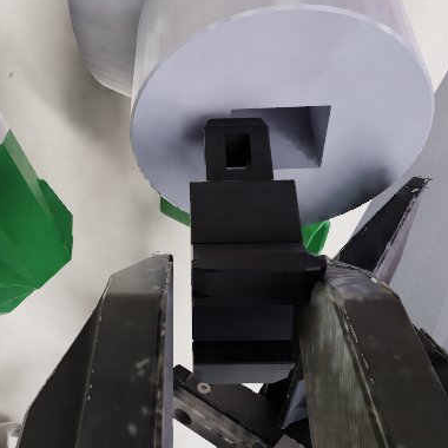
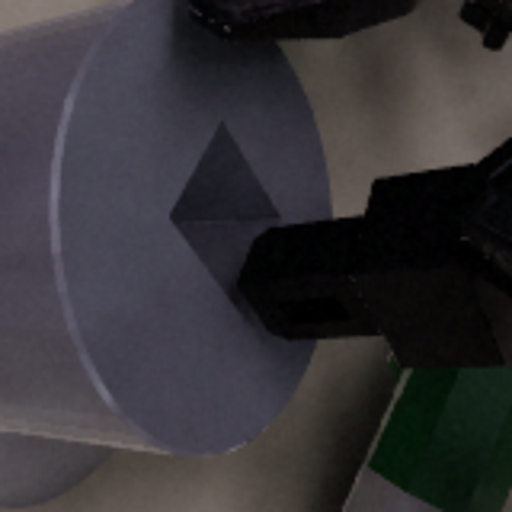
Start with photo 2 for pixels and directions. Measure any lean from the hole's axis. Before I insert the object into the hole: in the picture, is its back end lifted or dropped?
Lifted

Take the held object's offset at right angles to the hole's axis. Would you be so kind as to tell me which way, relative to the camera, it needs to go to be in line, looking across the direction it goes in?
Toward the camera

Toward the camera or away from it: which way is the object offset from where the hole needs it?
Away

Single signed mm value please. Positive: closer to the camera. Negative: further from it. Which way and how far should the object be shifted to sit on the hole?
4

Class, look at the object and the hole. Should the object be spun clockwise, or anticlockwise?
anticlockwise

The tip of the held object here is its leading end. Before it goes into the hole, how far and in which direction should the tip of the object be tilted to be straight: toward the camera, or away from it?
3° away from the camera

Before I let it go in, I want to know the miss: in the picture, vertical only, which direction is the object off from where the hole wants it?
Down

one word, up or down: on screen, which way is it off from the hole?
down

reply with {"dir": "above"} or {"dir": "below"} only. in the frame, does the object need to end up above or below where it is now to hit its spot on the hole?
{"dir": "above"}
